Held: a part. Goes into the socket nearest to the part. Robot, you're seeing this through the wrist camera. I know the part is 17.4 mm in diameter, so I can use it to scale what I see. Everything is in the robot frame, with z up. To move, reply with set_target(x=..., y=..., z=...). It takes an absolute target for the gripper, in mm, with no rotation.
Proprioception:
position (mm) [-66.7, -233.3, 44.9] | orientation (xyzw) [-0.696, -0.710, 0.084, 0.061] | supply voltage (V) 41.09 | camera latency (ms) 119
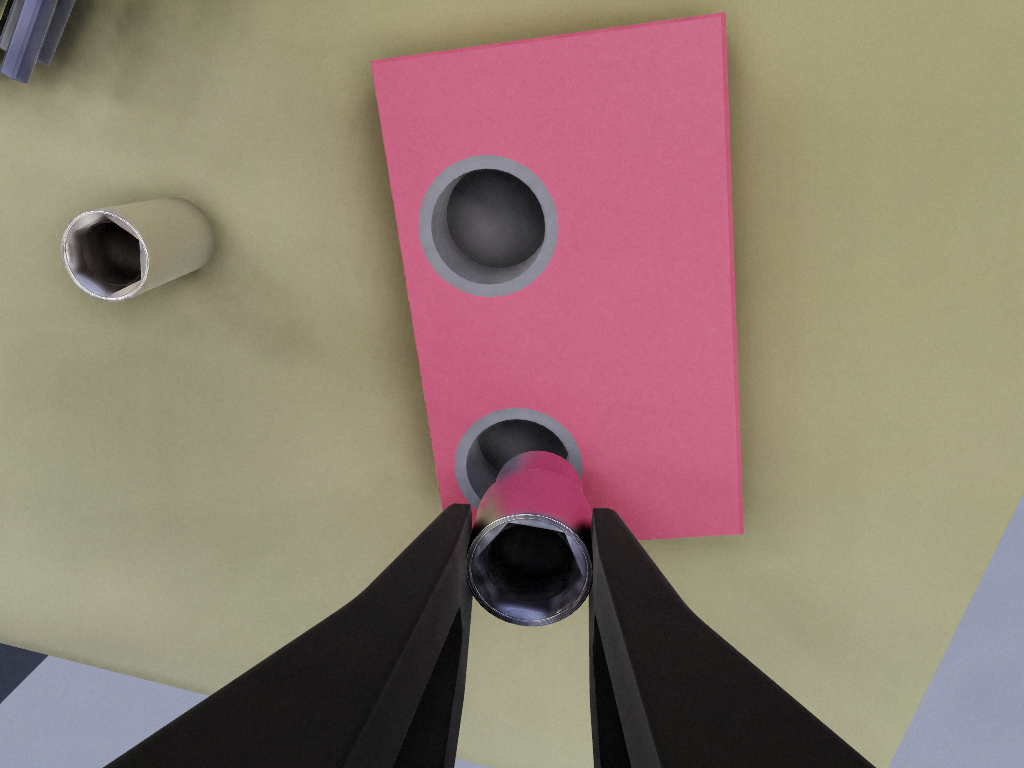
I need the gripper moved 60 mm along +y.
set_target(x=-66.7, y=-173.3, z=44.9)
